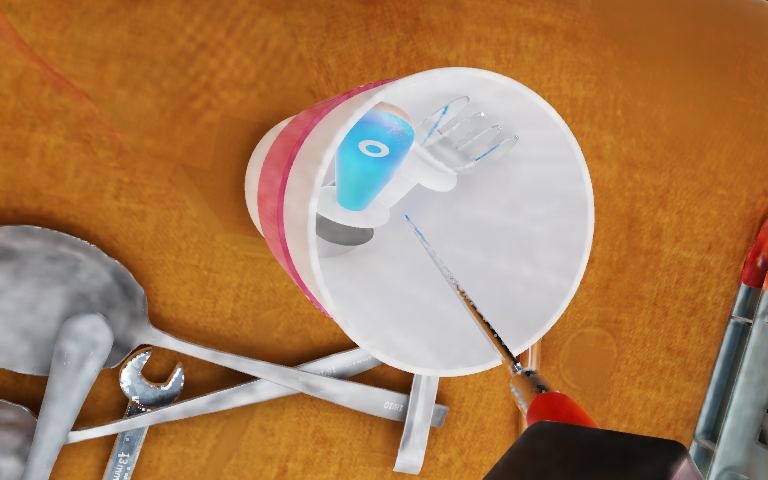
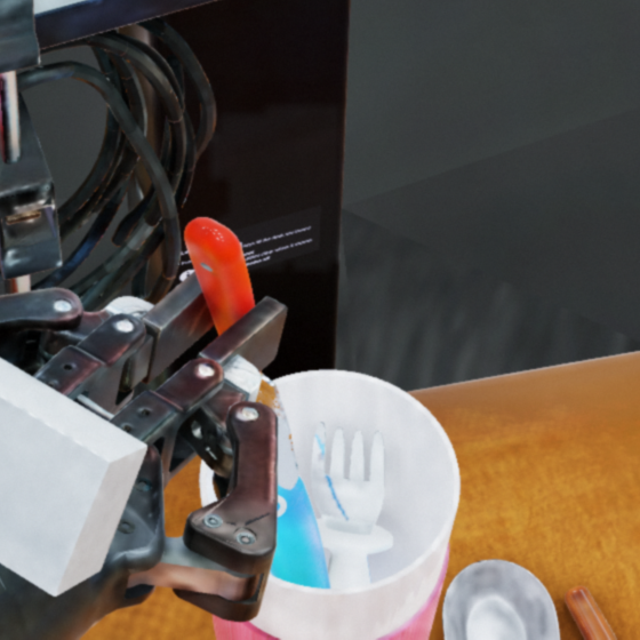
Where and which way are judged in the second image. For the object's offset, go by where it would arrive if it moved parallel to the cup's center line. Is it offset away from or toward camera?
Toward

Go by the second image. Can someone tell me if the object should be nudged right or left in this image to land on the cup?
It should be nudged right.

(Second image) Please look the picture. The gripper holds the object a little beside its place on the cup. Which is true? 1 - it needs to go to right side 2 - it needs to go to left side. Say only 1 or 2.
1

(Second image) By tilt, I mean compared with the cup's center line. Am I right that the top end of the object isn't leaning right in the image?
Yes

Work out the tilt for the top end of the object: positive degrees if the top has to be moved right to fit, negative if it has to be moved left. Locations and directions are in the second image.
+6°

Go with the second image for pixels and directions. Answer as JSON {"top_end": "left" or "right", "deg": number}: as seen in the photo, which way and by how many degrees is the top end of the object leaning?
{"top_end": "left", "deg": 6}

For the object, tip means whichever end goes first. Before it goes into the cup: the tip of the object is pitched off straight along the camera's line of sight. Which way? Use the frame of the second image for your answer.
Away from the lens
